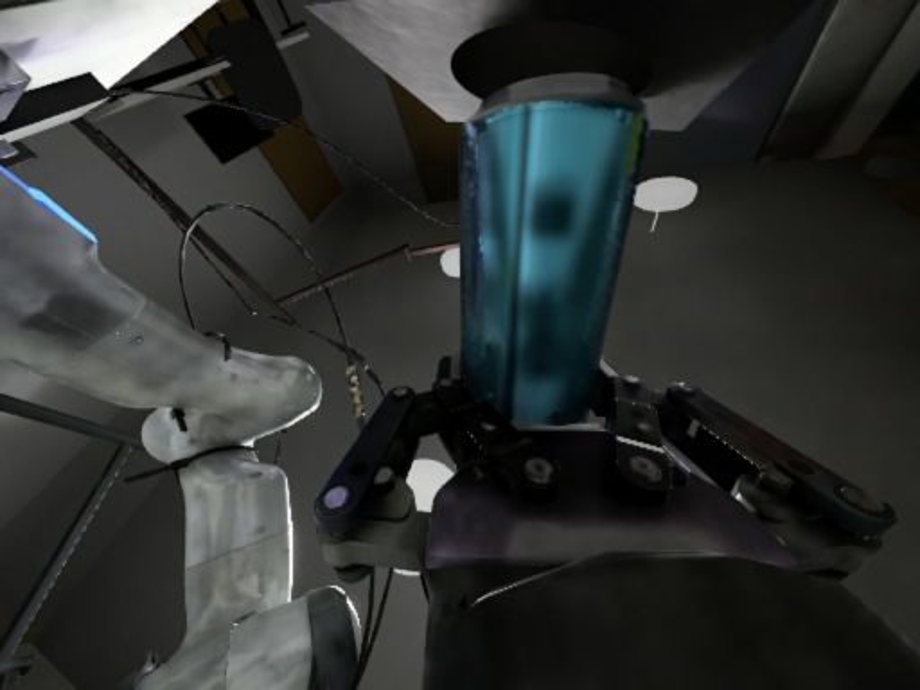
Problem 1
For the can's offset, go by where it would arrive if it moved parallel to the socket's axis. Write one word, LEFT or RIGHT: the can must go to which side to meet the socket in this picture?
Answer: LEFT
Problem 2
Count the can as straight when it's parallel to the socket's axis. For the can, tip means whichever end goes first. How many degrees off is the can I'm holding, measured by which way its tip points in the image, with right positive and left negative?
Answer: -8.1°
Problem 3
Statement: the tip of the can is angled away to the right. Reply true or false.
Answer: false
